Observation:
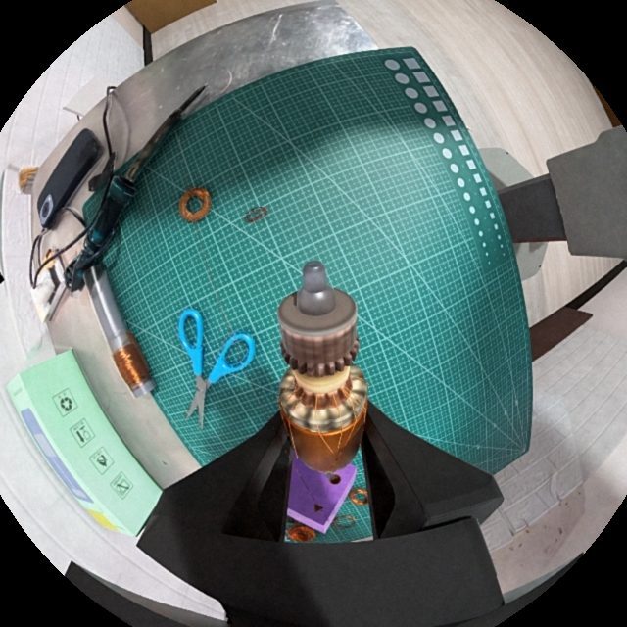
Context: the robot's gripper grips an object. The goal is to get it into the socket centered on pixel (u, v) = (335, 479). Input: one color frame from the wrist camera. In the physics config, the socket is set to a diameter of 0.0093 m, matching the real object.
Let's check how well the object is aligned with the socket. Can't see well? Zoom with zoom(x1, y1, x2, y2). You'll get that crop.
zoom(280, 450, 380, 550)
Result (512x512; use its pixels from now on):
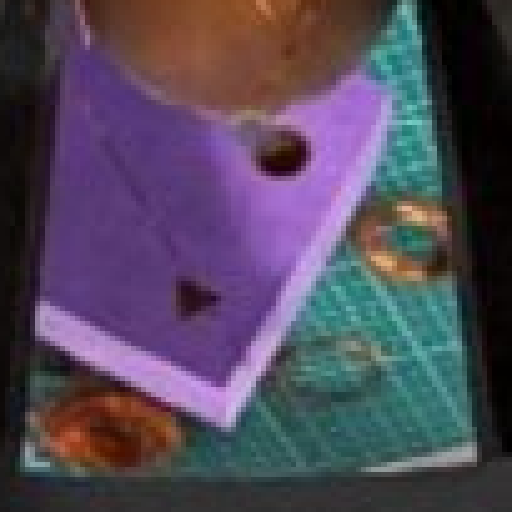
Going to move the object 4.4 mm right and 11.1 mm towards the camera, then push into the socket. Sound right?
No. That move goes the wrong way. Swing the object's tail end 8° away from the camera, pivoting on its leading end. Shift the object 4.4 mm right and 11.1 mm away from the camera. Then guide it straight in.
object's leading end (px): [250, 128]
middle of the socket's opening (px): [280, 152]
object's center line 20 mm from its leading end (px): [247, 84]
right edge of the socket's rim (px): [310, 152]
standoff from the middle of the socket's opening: 34.7 mm
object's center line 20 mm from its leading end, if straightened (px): [249, 65]
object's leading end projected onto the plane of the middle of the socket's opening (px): [251, 212]
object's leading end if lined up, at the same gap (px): [284, 59]
